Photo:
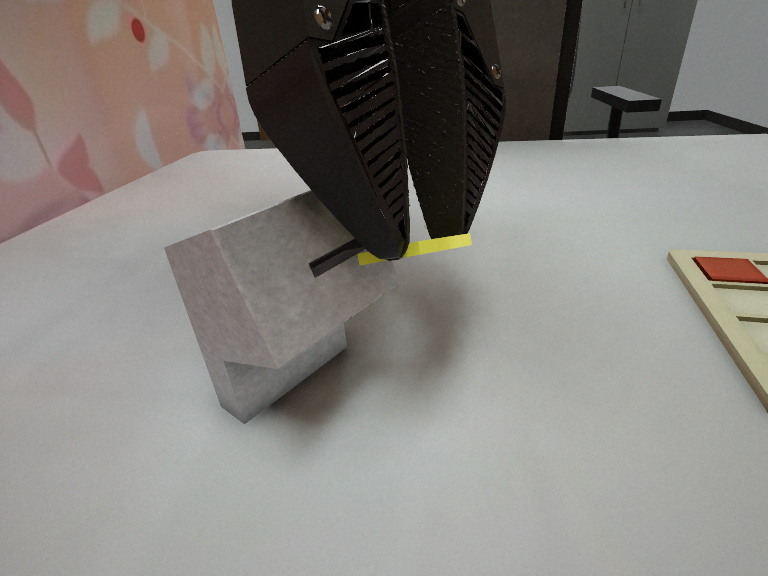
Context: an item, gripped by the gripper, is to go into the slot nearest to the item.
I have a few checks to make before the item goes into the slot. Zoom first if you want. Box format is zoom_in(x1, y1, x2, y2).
zoom_in(280, 150, 480, 350)
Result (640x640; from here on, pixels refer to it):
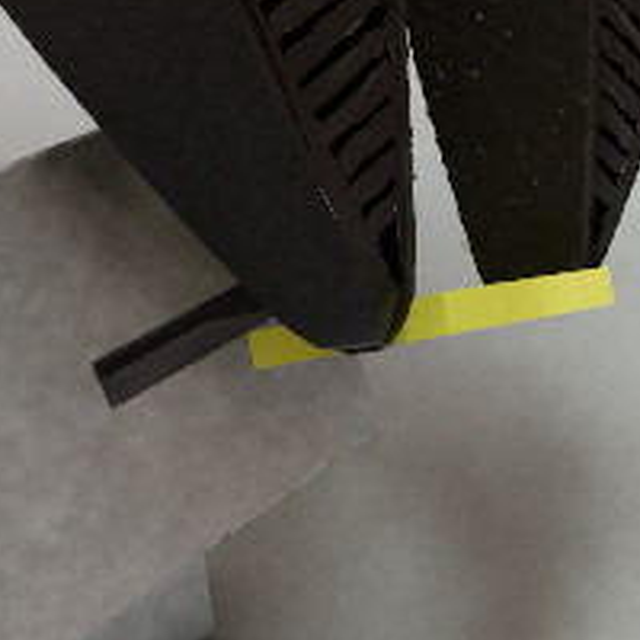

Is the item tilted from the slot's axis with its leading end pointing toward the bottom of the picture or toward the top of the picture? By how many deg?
down, 1°

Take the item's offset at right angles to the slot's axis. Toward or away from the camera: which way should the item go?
Toward the camera

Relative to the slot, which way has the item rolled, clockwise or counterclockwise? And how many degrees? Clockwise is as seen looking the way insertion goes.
clockwise, 16°

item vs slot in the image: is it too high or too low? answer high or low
low

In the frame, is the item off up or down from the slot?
down

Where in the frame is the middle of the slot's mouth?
(199, 332)

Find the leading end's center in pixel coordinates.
(338, 336)

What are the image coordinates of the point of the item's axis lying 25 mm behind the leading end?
(534, 298)

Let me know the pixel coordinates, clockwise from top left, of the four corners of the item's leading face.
(244, 333), (414, 306), (420, 338), (251, 369)

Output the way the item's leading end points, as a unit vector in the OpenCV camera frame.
[-0.70, 0.08, 0.71]

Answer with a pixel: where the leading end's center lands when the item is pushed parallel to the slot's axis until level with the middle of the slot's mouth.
(290, 343)

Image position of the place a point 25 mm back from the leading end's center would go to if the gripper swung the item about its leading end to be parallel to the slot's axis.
(532, 304)
